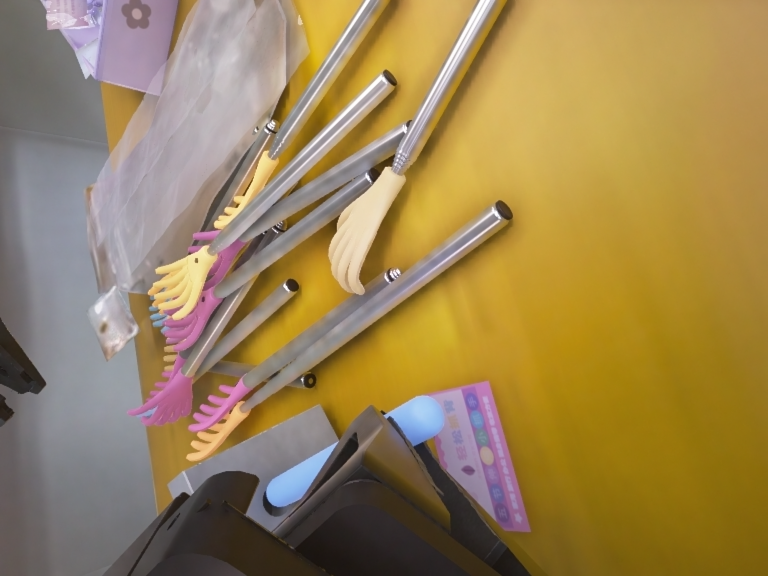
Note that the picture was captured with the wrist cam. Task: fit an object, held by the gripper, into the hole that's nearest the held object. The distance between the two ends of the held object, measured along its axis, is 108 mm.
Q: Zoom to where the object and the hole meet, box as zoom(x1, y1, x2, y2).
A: zoom(230, 420, 340, 530)
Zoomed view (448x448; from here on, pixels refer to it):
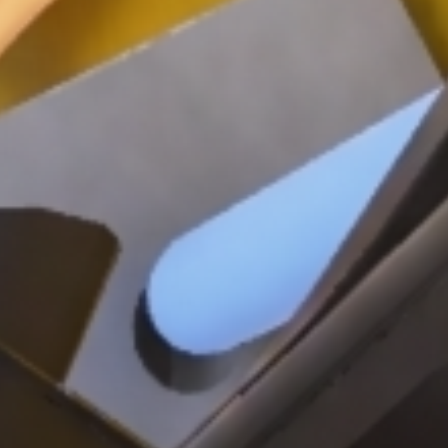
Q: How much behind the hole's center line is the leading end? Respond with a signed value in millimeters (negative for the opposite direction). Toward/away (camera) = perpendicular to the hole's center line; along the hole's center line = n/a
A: 0
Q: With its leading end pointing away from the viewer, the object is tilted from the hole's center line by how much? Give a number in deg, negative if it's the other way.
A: 1
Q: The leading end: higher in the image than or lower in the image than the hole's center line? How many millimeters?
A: 3 mm higher
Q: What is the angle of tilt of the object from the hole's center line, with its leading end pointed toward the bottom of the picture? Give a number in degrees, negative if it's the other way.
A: -1
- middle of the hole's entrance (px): (189, 327)
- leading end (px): (194, 297)
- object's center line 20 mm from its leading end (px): (279, 253)
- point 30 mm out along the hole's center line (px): (322, 255)
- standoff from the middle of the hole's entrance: 3 mm
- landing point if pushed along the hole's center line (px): (183, 303)
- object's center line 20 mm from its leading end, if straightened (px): (280, 249)
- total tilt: 1 deg
